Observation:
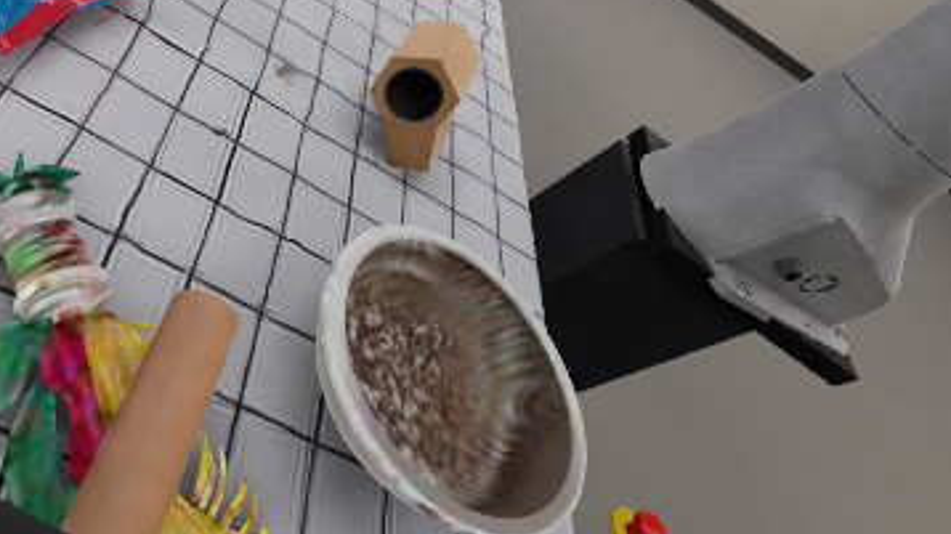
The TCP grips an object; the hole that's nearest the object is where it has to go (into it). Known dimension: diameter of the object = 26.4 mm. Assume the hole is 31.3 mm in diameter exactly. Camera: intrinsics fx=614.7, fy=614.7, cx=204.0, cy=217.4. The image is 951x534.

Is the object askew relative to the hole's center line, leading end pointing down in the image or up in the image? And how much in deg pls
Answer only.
8° up

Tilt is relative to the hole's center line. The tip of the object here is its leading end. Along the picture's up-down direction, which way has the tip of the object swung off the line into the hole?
Upward

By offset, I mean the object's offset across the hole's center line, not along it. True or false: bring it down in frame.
True

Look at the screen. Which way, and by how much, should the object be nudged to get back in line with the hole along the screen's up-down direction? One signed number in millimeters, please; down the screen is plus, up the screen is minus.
+5.3 mm

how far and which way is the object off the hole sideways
20.2 mm left

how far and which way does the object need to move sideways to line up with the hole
20.2 mm right

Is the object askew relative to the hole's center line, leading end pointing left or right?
Left

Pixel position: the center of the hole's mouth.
[412, 95]

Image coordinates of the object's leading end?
[205, 311]

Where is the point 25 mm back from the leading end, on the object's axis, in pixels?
[180, 370]

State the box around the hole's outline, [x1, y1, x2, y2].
[386, 70, 440, 119]

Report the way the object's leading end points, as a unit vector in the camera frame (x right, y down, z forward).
[0.34, -0.69, 0.63]

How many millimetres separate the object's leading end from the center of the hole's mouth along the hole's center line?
Unclear at this size: about 196 to 236 mm. A closer look would help.

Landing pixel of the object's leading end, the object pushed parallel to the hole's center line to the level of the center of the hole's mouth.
[381, 79]

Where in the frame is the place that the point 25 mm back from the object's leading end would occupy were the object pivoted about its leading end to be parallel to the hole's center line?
[168, 359]
